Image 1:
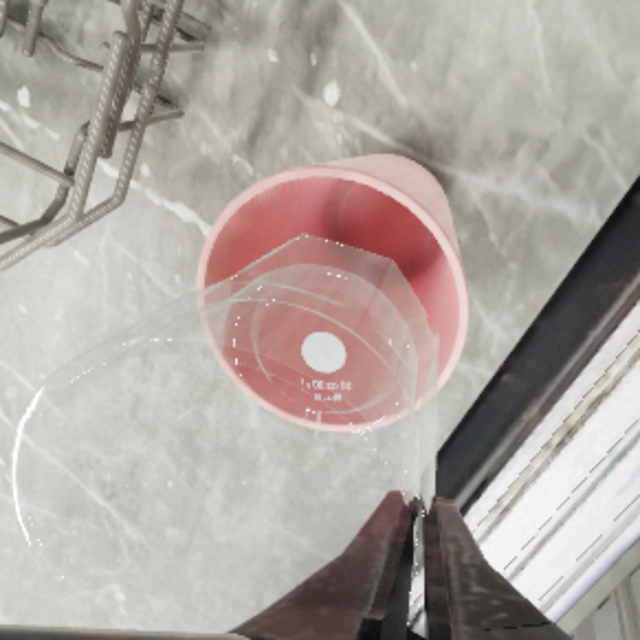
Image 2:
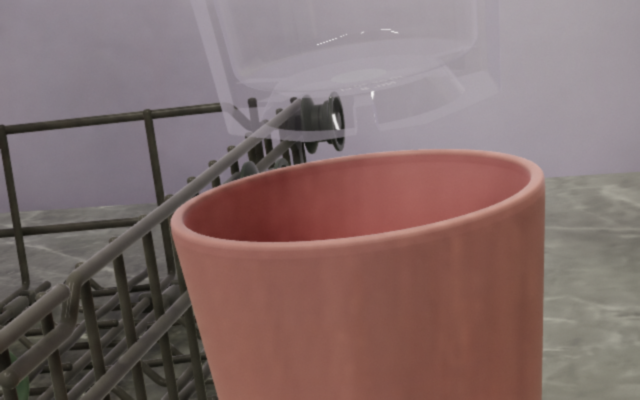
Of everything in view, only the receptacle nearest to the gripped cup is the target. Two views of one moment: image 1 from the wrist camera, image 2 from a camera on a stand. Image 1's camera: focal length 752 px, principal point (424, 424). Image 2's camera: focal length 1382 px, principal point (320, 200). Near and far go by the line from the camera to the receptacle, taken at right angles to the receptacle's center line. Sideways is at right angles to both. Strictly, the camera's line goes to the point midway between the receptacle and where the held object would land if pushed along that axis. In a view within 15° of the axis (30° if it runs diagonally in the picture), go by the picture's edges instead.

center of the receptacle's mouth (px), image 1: (330, 310)
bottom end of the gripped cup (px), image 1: (329, 343)
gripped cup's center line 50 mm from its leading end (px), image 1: (278, 430)
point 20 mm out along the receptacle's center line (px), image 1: (316, 333)
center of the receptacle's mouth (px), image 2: (355, 191)
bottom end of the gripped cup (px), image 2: (362, 102)
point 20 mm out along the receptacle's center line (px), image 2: (344, 107)
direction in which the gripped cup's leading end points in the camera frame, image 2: [0.15, 0.95, 0.28]
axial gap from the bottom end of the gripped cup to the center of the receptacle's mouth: 21 mm
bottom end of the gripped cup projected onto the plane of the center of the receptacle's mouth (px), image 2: (374, 190)
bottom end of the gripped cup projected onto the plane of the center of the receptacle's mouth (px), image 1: (342, 319)

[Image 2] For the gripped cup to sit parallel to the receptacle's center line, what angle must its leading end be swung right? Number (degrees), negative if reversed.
-1

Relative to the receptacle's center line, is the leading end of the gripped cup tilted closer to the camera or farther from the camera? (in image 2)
farther

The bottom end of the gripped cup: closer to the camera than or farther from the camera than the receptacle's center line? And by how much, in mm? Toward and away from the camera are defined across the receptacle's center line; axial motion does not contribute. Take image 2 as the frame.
closer, 2 mm

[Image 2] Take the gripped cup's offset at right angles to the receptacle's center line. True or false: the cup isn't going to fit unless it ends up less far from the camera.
False

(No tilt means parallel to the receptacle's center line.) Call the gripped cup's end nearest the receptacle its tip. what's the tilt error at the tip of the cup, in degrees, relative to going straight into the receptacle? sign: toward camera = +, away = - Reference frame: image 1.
+4°
